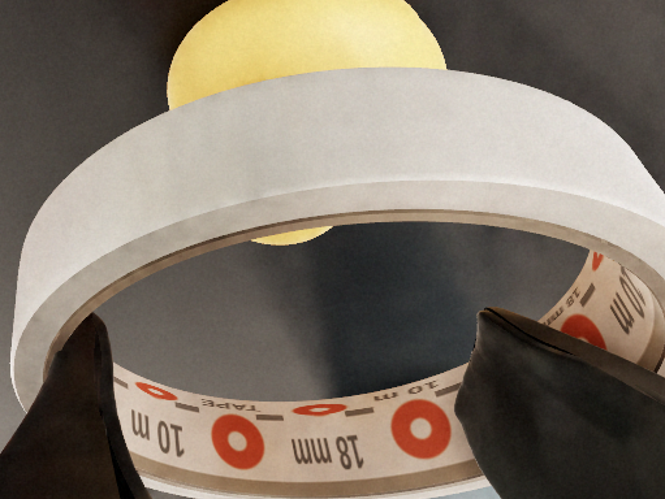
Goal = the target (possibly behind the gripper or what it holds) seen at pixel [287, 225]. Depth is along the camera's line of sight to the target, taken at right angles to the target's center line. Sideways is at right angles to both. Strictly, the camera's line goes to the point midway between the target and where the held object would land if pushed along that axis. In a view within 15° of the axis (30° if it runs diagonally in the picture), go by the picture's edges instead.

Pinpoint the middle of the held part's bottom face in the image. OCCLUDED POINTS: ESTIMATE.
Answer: [302, 285]
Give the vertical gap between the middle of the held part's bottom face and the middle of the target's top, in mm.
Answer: 9 mm
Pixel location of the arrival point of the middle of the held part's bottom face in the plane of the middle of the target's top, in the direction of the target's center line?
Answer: [290, 238]
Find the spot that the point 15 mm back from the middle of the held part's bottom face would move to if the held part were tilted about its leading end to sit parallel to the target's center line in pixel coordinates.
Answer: [325, 375]
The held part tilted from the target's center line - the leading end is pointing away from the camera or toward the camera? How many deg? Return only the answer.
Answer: Away, 1 degree
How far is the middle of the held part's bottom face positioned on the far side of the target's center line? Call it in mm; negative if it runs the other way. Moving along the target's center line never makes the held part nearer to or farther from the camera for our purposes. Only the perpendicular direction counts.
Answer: 4
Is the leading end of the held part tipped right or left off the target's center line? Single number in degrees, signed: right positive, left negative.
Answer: 0
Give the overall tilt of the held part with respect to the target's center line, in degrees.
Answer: 1 degree
